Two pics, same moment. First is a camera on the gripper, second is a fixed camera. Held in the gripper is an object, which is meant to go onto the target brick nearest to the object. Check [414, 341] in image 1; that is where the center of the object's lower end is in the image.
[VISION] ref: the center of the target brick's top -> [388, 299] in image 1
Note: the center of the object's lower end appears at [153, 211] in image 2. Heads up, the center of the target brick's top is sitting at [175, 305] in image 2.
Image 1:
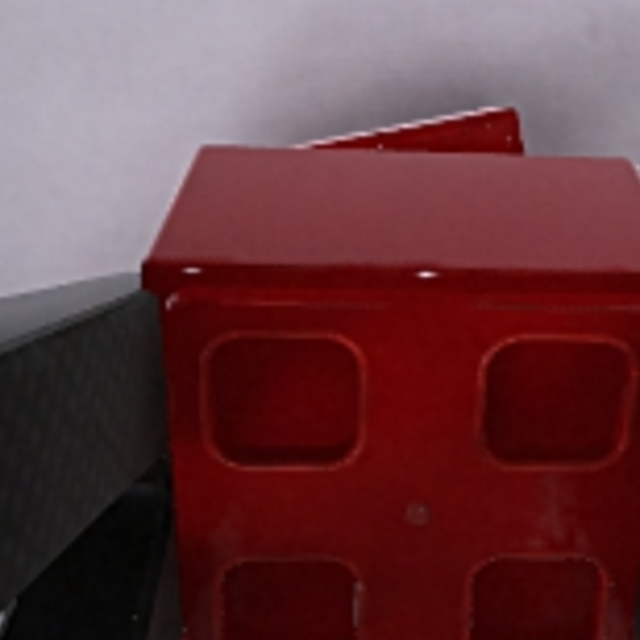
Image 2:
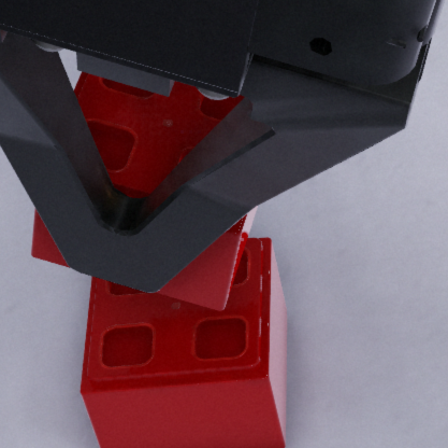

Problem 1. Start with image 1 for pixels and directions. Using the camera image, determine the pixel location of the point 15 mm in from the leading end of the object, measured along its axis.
[416, 455]
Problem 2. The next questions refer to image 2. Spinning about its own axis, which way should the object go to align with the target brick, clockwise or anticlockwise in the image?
It should go anticlockwise.
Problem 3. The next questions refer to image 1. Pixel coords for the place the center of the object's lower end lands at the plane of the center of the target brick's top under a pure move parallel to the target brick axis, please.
[408, 297]
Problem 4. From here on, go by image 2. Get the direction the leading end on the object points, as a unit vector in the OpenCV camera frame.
[-0.13, 0.61, 0.78]
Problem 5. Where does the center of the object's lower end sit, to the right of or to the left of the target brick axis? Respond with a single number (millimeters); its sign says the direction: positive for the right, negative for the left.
0.7
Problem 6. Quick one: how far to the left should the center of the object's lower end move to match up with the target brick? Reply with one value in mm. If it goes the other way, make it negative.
0.7
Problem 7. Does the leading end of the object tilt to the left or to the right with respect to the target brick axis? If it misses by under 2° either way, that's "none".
Left
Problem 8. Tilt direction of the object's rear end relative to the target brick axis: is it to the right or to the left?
Right
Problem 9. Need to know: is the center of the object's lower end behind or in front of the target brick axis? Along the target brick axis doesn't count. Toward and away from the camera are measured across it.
Behind
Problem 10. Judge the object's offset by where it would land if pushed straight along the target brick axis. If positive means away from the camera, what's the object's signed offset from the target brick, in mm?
+1.7 mm
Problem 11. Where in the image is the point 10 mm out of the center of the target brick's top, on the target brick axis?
[164, 265]
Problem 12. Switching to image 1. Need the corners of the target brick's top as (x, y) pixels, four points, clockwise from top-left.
[202, 180], [508, 121], [563, 410], [271, 473]
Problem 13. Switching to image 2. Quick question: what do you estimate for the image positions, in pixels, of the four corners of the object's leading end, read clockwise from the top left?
[88, 116], [270, 167], [223, 312], [29, 256]
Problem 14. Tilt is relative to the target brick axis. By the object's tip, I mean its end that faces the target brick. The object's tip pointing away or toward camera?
away
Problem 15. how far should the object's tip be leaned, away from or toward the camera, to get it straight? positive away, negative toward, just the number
-9°
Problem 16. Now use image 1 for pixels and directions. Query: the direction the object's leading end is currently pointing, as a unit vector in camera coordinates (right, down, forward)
[-0.09, -0.43, 0.90]
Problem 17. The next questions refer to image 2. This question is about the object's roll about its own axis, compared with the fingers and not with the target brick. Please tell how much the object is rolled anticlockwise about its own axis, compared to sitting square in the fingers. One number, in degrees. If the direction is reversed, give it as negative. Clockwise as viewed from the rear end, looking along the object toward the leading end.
0
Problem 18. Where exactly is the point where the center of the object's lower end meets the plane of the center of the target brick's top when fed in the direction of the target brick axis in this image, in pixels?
[177, 297]
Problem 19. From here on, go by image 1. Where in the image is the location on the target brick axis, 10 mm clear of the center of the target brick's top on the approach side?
[389, 318]
